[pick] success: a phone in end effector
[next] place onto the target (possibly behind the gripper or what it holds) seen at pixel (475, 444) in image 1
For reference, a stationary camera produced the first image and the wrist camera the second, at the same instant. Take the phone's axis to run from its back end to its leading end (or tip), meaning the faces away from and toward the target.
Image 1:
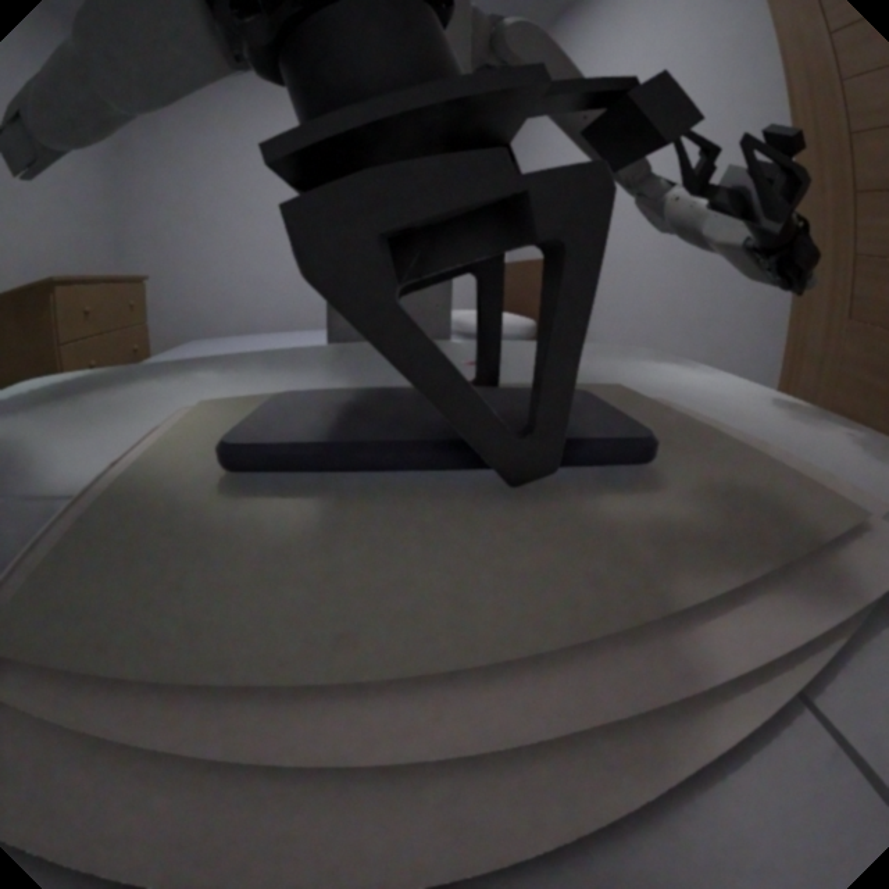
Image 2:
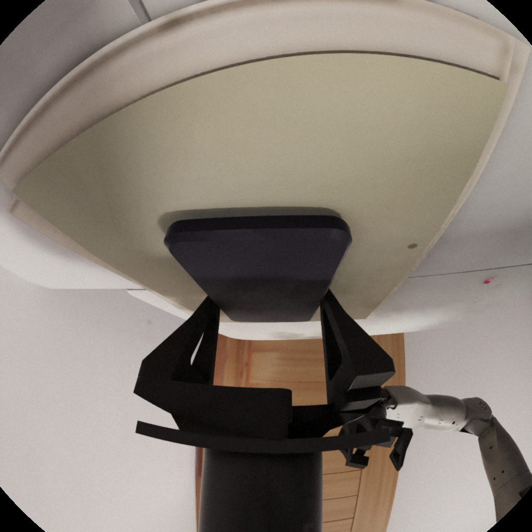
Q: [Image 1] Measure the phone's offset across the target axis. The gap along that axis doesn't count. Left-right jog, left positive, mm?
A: -12.8 mm

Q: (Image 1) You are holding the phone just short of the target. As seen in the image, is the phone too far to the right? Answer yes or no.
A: No

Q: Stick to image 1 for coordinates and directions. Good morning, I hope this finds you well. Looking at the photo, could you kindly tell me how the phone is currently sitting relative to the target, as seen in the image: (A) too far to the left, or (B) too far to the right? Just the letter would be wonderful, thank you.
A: A

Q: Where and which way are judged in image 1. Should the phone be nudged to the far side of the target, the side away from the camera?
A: No

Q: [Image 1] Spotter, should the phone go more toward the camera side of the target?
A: Yes

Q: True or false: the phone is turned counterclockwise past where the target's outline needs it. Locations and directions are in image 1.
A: False

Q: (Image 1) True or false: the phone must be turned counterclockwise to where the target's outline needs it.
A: True
